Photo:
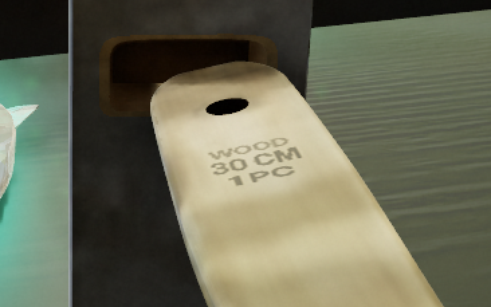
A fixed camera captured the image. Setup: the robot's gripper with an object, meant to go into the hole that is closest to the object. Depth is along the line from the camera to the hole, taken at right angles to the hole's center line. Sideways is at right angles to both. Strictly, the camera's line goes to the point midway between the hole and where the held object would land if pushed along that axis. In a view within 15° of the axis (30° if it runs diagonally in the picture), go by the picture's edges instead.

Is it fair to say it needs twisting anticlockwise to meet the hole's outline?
No
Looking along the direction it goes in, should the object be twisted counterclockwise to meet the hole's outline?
No.
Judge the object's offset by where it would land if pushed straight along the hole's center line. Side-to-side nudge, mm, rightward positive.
-3 mm
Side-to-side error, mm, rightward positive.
3 mm
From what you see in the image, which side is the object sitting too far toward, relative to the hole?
The right
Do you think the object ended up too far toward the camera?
No
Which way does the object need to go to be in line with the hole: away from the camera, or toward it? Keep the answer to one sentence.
It needs to go toward the camera.
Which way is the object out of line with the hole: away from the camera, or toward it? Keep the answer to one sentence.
It is out of line away from the camera.
